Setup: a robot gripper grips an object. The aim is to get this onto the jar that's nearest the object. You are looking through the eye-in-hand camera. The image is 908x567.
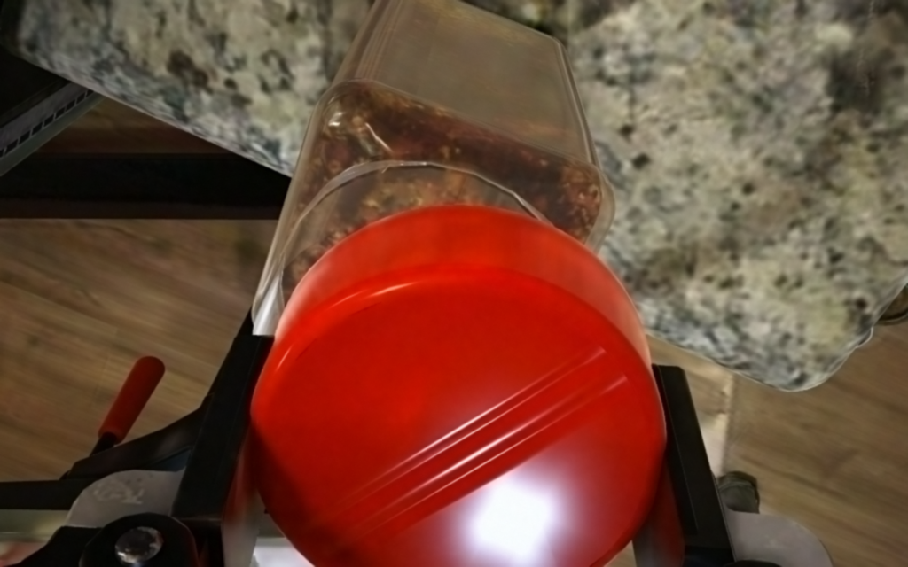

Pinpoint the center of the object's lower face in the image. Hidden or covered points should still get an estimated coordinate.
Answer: (460, 378)
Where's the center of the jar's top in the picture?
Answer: (412, 368)
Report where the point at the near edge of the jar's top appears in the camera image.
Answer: (426, 219)
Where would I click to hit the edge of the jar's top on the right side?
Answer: (574, 386)
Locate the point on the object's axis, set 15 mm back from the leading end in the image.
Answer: (457, 433)
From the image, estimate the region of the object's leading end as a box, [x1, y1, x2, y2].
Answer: [274, 203, 647, 528]
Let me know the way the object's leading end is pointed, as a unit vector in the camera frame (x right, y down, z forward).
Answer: [0.03, -0.41, 0.91]
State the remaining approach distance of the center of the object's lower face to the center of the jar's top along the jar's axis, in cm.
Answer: 0.24 cm
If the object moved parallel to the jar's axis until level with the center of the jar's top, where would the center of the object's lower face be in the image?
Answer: (460, 369)
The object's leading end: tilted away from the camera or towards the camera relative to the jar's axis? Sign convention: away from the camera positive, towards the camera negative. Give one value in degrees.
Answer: 3
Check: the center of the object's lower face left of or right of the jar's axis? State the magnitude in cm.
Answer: 0.75 cm right
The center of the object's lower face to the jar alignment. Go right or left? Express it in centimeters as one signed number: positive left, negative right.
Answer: 0.75
